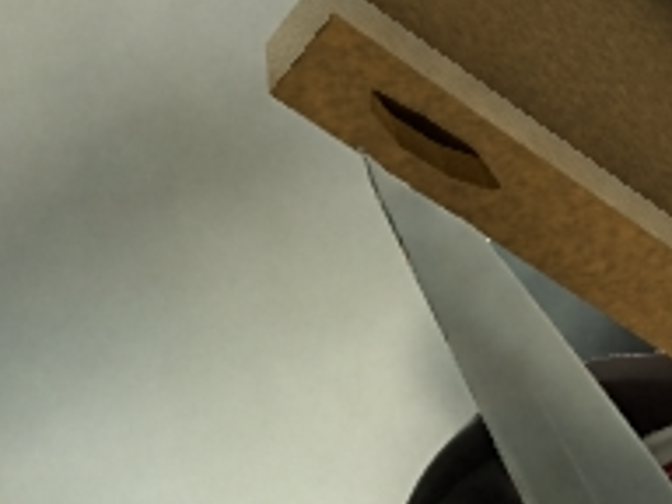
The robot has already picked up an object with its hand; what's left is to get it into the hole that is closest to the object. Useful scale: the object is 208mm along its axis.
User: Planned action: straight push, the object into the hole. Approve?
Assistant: Not yet. Swing the object's tail end 4° to the left and 4° nearer to the camera, pivoting on its leading end. Shift the object 2.9 mm to the right and 2.4 mm further from the camera. Then push it straight in.
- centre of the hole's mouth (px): (433, 145)
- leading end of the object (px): (420, 196)
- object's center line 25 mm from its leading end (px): (473, 290)
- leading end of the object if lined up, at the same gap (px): (456, 210)
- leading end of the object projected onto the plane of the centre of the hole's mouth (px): (400, 132)
